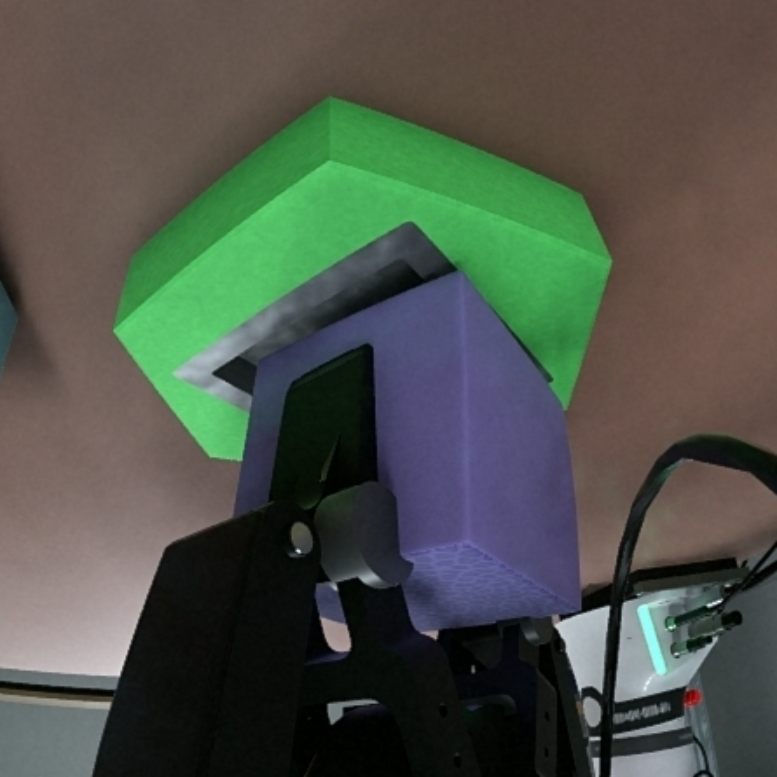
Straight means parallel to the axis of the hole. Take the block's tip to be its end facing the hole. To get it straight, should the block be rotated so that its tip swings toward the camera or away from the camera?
Toward the camera
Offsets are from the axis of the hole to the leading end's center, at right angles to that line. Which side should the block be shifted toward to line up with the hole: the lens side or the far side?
the far side
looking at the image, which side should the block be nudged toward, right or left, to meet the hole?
left
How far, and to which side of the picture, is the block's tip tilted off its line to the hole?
7.8° to the right
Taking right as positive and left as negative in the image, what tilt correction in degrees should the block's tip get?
-7.8°
